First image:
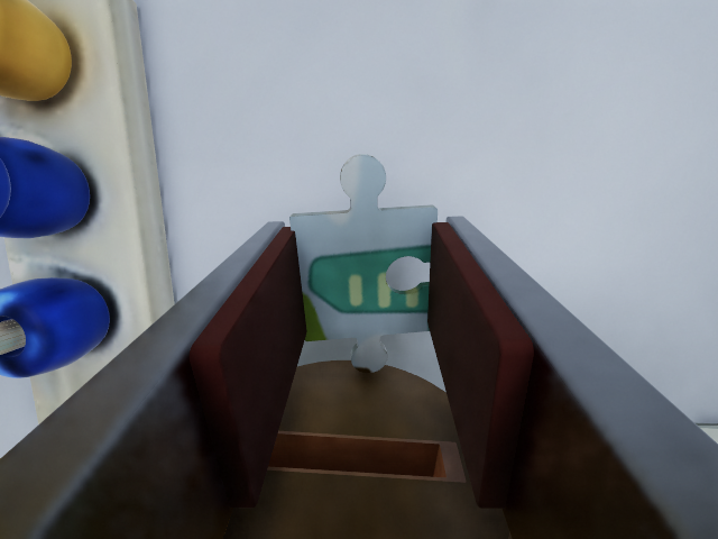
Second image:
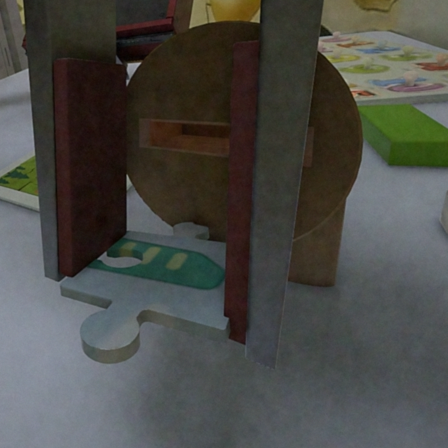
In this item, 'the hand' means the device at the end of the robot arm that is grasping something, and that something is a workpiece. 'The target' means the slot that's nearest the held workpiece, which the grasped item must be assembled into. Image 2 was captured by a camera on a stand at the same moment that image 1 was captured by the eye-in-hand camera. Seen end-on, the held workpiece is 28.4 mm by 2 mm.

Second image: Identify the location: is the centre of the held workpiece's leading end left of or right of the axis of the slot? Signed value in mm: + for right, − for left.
-3
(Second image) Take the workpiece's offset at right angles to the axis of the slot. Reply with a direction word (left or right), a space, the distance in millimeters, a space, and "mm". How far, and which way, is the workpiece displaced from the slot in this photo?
left 3 mm
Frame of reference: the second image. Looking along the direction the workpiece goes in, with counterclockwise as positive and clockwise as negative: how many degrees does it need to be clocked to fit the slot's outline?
-7.0°
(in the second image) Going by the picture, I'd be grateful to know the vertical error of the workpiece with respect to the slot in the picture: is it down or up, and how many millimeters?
Down, 23 mm
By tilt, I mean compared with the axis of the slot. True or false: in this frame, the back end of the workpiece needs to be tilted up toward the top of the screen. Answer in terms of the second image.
False
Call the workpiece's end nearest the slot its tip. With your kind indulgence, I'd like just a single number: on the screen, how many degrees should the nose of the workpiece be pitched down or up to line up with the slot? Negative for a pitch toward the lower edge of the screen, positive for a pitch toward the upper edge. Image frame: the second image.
+2.2°
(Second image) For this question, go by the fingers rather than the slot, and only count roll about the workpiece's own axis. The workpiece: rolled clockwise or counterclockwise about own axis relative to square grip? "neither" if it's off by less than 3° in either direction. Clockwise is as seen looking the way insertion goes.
Counterclockwise
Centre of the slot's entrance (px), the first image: (349, 454)
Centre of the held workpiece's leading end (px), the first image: (369, 370)
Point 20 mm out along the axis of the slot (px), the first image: (354, 361)
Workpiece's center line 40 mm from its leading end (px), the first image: (363, 203)
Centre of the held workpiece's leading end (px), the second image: (195, 226)
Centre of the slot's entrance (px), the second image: (212, 138)
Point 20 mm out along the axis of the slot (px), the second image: (179, 153)
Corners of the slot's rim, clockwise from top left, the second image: (149, 121), (295, 129), (293, 161), (149, 146)
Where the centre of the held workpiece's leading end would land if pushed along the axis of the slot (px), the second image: (195, 225)
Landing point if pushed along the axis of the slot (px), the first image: (369, 371)
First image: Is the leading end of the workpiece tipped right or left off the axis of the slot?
Right
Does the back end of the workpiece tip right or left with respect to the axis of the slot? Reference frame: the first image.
Left
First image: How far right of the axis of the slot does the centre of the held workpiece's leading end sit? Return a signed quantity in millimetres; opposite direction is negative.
3
